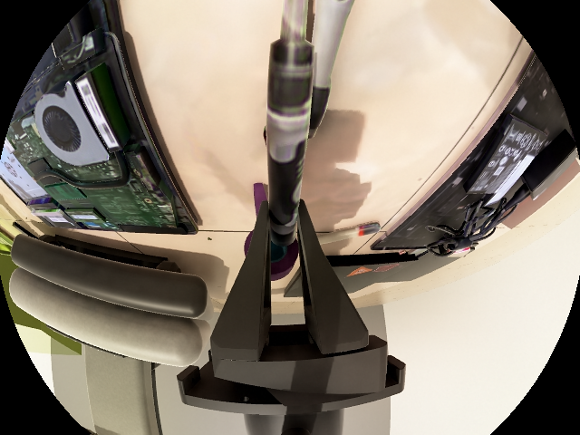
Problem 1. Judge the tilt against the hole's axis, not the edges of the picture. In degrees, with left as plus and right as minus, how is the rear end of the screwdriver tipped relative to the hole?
+4°
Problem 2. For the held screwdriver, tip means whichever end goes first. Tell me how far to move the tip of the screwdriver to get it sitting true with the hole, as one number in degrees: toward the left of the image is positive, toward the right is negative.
4°
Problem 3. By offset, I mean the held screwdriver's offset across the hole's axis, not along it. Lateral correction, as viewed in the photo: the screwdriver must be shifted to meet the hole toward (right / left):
Left
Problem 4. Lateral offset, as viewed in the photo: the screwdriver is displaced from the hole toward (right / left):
Right
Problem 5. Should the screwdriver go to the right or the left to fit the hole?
It should go to the left.
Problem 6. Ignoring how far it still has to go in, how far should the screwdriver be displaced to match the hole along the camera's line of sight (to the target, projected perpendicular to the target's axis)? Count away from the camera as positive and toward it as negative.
-9.3 mm
